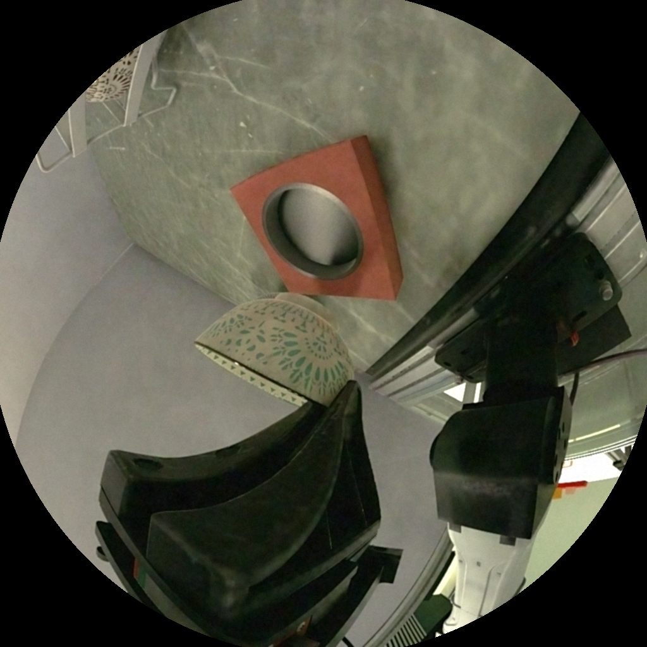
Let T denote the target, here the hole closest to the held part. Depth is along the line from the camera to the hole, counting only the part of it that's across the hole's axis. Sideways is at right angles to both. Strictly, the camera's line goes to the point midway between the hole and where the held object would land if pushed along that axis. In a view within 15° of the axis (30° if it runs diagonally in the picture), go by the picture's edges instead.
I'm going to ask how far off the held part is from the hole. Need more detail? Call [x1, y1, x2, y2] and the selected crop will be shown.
[130, 140, 500, 510]
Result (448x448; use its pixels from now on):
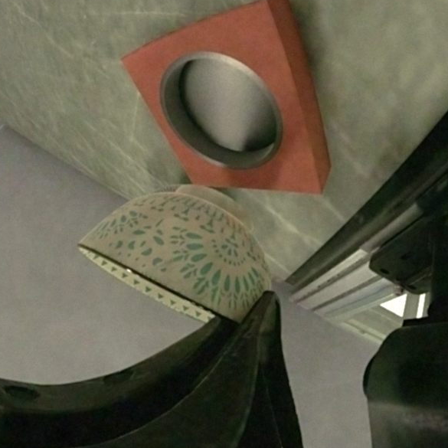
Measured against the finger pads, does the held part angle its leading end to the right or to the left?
Right
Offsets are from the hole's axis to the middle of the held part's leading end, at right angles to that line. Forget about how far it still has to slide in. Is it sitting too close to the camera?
No
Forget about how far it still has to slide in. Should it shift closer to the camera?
Yes
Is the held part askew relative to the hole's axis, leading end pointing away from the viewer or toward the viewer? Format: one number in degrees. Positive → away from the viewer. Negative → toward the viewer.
-4.1
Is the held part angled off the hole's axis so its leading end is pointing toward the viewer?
Yes
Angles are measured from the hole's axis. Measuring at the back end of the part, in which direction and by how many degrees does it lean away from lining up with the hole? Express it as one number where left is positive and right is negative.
-5.8°
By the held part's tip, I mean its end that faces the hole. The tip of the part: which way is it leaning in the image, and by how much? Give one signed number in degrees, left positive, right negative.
5.8°
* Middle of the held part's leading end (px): (214, 210)
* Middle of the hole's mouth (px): (215, 117)
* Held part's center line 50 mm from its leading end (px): (177, 282)
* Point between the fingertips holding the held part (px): (257, 289)
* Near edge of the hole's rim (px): (245, 73)
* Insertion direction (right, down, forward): [0.45, -0.75, 0.49]
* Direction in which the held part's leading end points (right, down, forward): [0.39, -0.82, 0.41]
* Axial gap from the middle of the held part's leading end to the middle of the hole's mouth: 41.0 mm
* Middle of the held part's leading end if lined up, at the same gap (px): (179, 156)
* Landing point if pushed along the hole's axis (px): (242, 168)
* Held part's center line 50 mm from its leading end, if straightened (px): (171, 277)
